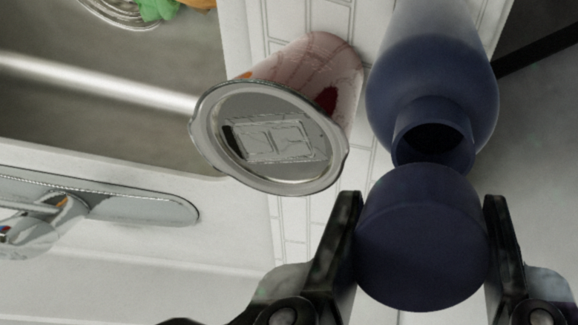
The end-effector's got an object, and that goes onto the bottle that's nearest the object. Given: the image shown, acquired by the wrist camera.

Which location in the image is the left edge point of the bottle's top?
(390, 155)
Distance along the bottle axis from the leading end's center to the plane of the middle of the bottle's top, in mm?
30 mm
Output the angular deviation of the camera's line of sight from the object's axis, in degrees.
32°
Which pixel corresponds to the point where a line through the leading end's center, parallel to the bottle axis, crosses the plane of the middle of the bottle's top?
(425, 165)
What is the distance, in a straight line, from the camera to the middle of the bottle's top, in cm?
13.7 cm
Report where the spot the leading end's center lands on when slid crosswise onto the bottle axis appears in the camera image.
(434, 205)
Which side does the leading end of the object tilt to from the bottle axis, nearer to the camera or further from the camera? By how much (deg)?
further, 13°
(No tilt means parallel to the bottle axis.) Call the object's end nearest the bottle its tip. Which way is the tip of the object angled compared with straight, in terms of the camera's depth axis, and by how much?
Away from the camera, 13°
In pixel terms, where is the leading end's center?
(424, 214)
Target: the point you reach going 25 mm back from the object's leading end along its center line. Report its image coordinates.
(421, 258)
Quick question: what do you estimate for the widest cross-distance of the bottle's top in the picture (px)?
85 px
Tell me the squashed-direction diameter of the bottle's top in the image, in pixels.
70 px
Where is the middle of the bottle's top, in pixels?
(433, 156)
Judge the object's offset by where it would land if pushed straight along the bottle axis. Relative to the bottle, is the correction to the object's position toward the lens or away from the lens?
Toward the lens
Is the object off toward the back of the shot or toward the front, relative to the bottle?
Toward the back
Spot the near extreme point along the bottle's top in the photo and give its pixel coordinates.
(434, 117)
